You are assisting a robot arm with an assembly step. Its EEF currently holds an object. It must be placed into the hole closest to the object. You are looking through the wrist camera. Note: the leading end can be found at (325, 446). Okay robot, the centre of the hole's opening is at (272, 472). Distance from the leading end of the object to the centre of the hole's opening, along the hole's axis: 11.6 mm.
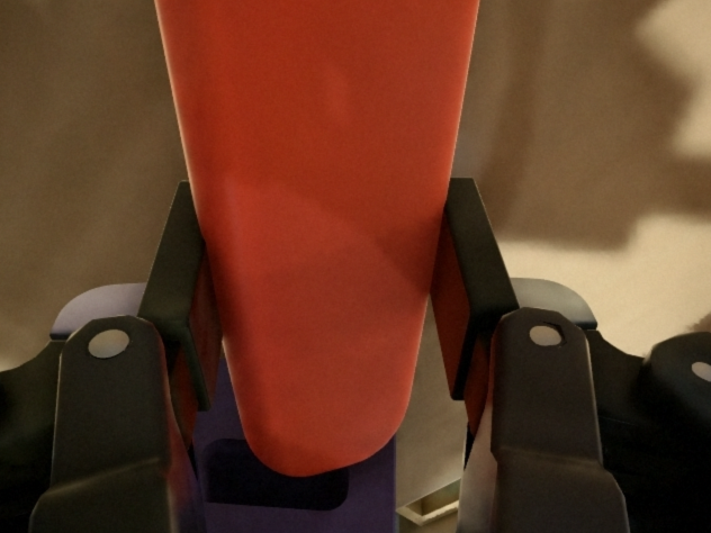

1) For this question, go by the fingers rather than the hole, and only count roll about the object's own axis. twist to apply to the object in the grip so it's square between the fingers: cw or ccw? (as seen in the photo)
cw
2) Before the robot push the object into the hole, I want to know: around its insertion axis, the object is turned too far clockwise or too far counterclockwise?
Too far counterclockwise
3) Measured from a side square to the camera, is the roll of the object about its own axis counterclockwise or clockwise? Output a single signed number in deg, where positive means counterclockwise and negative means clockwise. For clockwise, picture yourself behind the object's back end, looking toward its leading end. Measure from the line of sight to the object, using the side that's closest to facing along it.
17
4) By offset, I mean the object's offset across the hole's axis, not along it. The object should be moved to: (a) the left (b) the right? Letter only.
a
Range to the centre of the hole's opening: 16.0 cm
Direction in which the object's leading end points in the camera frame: [-0.03, 0.74, 0.67]
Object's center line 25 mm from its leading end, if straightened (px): (324, 381)
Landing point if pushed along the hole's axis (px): (325, 471)
